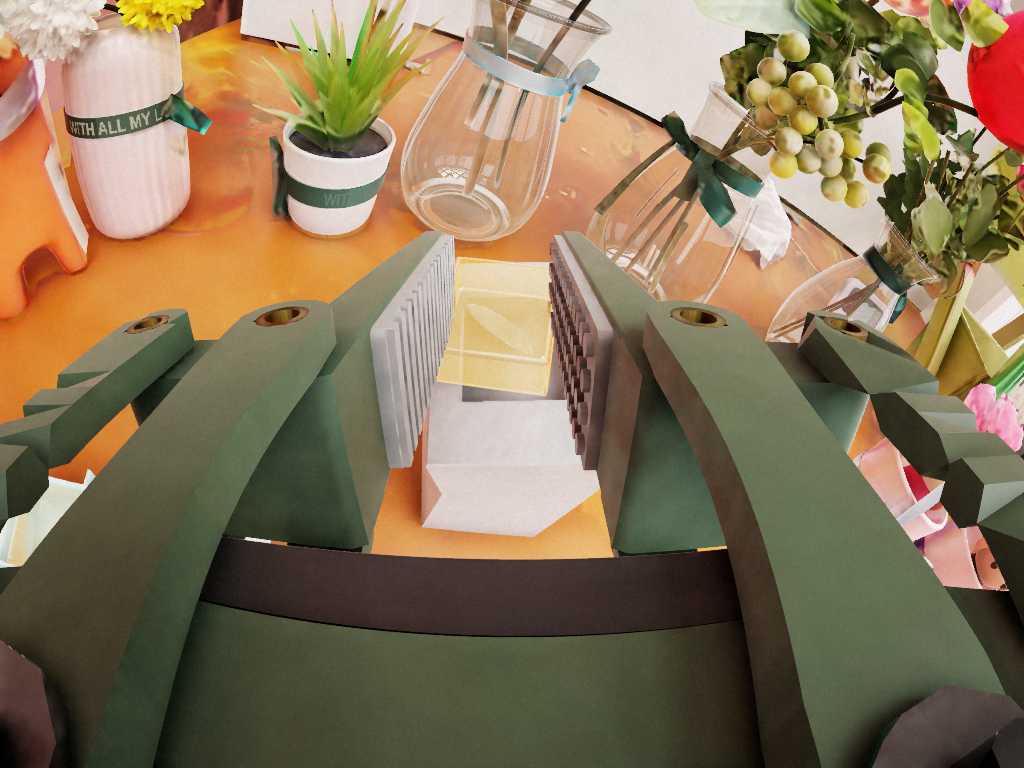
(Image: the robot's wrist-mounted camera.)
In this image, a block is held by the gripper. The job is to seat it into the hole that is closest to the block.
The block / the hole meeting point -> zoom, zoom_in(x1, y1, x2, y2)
zoom_in(380, 230, 680, 530)
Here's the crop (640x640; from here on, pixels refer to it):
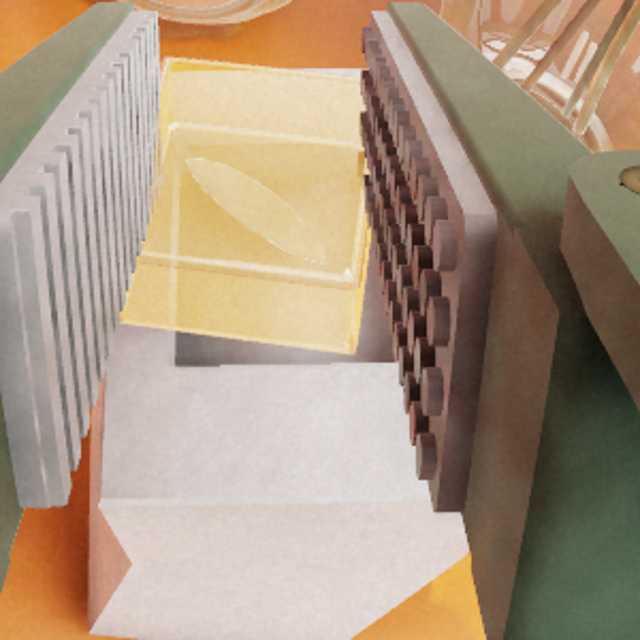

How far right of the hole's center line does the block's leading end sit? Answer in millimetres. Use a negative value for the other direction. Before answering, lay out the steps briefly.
Leading end at (255, 231), hole at (290, 246)
Gap along the axis ≈ 1.3 mm
Pushed straight in, it lands at (255, 236)
Its miss has a component of 34.5 px left
Scale that way ≈ 7.75 px/mm
Offset = 34.5 / 7.75 = 4.5 mm
Answer: -4.5

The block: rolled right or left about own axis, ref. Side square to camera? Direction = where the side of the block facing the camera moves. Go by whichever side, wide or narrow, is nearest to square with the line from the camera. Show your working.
Across its leading end, its midline runs from (144, 218) to (369, 246)
Square to the camera, that would run from (141, 235) to (369, 228)
So it's rolled about 11° left
Answer: Left

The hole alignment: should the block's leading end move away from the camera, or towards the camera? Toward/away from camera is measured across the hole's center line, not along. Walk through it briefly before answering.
Leading end at (255, 231), hole at (290, 246)
Gap along the axis ≈ 1.3 mm
Pushed straight in, it lands at (255, 236)
Its miss has a component of 10.0 px away from the camera
Scale that way ≈ 6.64 px/mm
Offset = 10.0 / 6.64 = 1.5 mm
Answer: Towards

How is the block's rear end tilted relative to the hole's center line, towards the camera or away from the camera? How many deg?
Away, 1°

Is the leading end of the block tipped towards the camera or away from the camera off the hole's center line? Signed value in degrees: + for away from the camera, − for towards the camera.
-1

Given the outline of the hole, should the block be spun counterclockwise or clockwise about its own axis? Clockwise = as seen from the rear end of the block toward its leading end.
Counterclockwise

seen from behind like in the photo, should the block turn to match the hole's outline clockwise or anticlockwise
anticlockwise

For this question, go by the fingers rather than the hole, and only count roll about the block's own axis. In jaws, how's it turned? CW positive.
+8°

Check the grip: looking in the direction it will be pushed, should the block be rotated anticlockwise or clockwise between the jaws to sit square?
It should be rotated anticlockwise between the jaws.

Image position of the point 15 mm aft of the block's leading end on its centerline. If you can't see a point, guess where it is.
(253, 162)

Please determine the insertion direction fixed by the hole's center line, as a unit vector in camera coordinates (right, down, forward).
[-0.01, 0.44, 0.90]

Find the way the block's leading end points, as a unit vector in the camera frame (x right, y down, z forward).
[0.00, 0.45, 0.89]

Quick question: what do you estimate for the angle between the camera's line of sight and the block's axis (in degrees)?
32°

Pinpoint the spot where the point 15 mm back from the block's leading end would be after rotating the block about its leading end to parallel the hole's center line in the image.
(253, 164)
